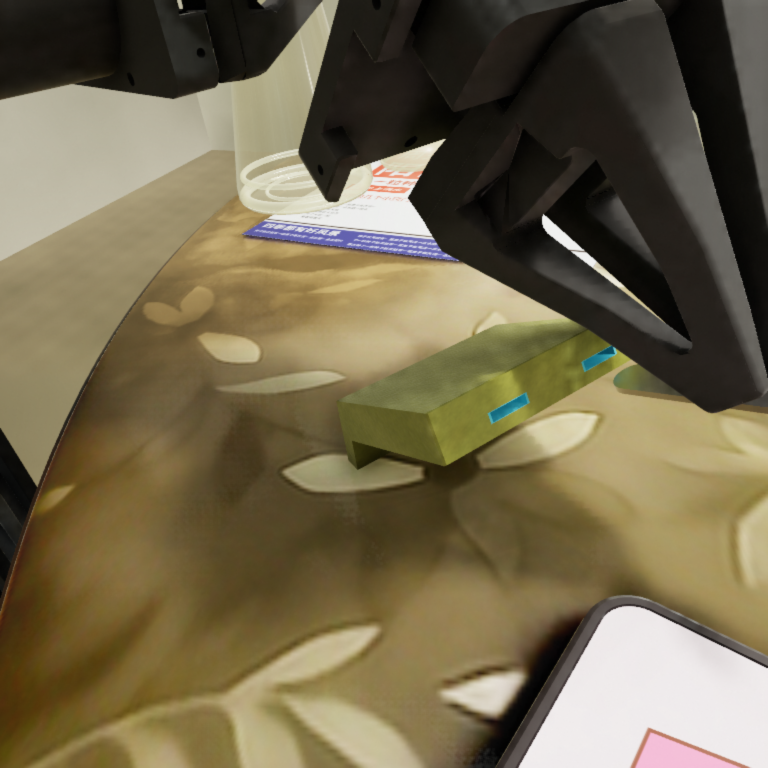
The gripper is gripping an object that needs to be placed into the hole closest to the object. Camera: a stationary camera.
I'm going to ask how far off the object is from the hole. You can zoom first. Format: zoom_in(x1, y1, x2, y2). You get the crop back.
zoom_in(530, 310, 670, 450)
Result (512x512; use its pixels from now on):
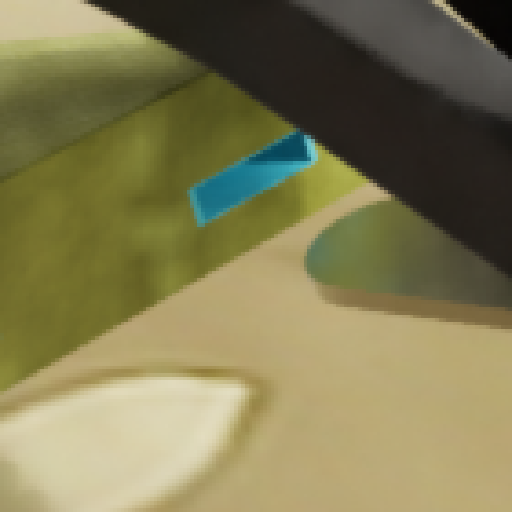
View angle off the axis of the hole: 46°
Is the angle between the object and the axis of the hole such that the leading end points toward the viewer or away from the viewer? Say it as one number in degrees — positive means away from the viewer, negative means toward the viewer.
-2
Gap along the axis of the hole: 5.2 mm
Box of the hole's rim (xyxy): [194, 129, 311, 221]
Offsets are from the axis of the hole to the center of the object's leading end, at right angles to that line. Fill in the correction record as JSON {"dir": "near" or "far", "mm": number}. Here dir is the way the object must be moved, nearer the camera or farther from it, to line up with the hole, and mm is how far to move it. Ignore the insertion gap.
{"dir": "near", "mm": 1.6}
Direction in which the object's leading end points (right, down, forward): [-0.47, -0.10, 0.88]
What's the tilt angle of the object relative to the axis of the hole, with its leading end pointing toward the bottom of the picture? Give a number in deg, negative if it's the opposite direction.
-4
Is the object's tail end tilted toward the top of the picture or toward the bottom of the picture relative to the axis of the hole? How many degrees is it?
4° down
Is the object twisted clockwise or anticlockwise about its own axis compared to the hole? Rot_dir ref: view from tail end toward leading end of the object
Anticlockwise
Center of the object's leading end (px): (323, 244)
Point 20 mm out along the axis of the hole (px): (482, 172)
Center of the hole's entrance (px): (253, 174)
